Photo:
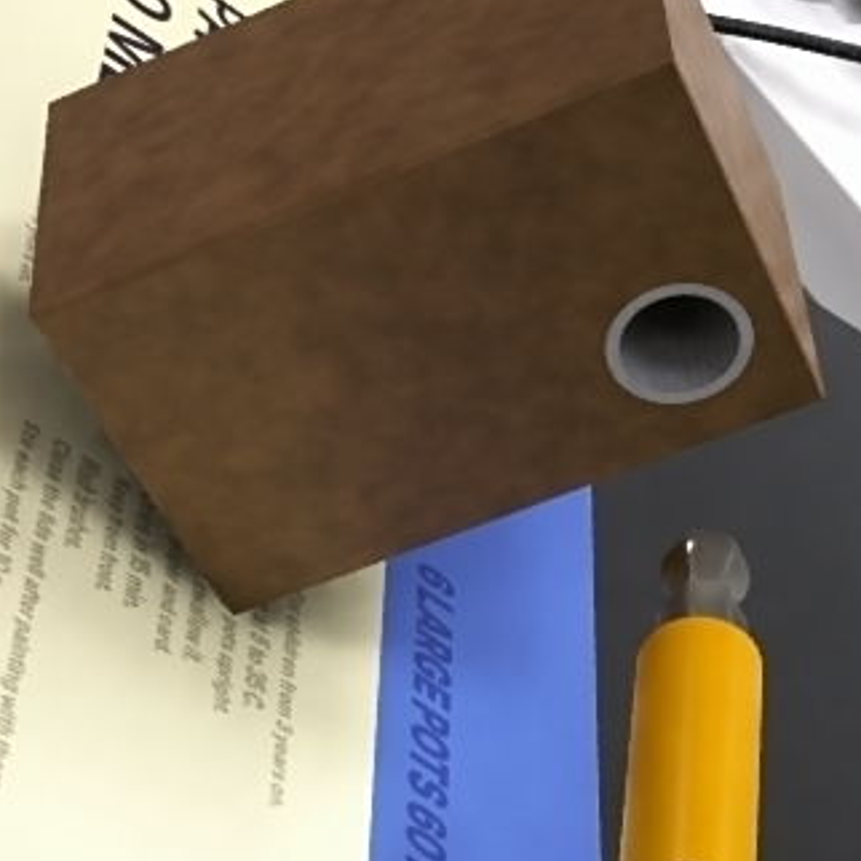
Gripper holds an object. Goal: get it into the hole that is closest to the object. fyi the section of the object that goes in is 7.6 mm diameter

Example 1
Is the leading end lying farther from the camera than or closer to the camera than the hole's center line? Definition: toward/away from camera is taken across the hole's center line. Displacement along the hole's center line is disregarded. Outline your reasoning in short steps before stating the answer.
Leading end at (706, 554), hole at (679, 344)
Gap along the axis ≈ 23.1 mm
Pushed straight in, it lands at (671, 338)
Its miss has a component of 7.6 px closer to the camera
Scale that way ≈ 11.52 px/mm
Offset = 7.6 / 11.52 = 0.7 mm
Answer: closer
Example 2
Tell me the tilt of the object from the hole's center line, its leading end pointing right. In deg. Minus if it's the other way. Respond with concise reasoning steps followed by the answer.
Leading end at (706, 554)
20 mm back along its center line: (693, 748)
If it were straight, that would be at (741, 773)
The difference has a component of 42.7 px left
At about 17.01 px/mm, that's 42.7 / 17.01 = 2.5 mm
Its rear end leans asin(2.5 / 20) = 7° that way, so its leading end points right
Answer: 7
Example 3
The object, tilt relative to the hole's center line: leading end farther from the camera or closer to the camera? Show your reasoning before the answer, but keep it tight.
If it were straight, the object would be seen about 41° from end-on
It's seen about 35° from end-on
Its rear end leans 41 - 35 = 6° closer to the camera, so its leading end points farther from the camera
Answer: farther
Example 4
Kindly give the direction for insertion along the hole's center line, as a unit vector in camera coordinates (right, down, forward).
[-0.02, -0.71, 0.70]
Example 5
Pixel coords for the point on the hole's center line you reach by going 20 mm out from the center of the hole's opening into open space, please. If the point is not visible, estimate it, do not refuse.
(709, 529)
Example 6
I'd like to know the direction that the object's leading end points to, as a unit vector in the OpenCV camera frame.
[0.13, -0.64, 0.76]
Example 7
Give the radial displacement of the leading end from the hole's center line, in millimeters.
0.8 mm
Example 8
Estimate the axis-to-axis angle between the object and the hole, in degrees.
10°
